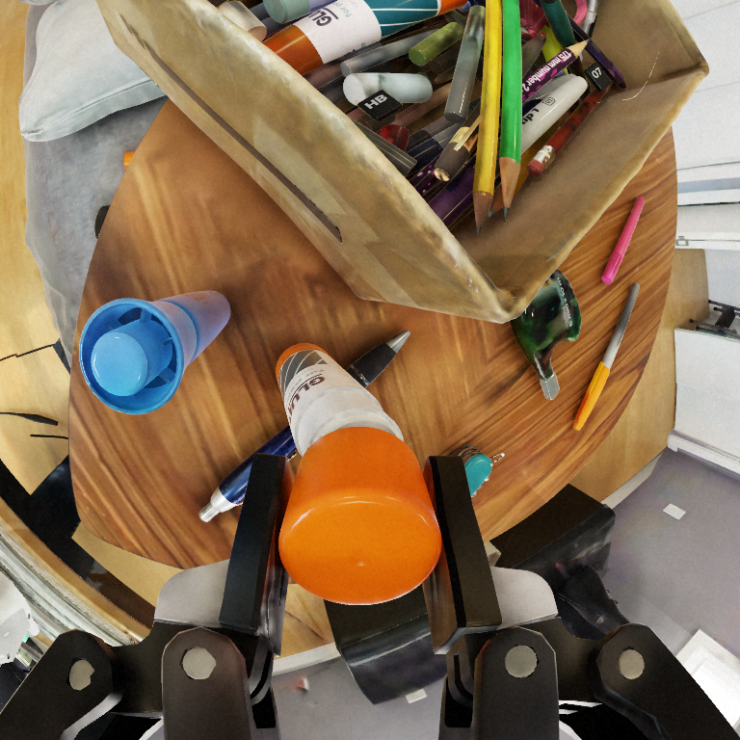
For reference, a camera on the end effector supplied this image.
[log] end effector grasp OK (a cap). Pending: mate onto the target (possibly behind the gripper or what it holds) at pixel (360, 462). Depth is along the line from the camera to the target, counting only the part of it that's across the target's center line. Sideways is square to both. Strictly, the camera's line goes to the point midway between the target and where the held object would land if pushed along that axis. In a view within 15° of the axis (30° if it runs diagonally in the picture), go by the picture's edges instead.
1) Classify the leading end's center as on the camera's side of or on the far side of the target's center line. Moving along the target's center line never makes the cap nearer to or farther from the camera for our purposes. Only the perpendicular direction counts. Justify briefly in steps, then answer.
Leading end at (359, 481), target at (360, 462)
Gap along the axis ≈ 5.3 mm
Pushed straight on, it lands at (352, 471)
Its miss has a component of 4.1 px away from the camera
Scale that way ≈ 3.61 px/mm
Offset = 4.1 / 3.61 = 1.1 mm
Final answer: far side
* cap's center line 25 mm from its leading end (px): (364, 558)
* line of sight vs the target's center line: 32°
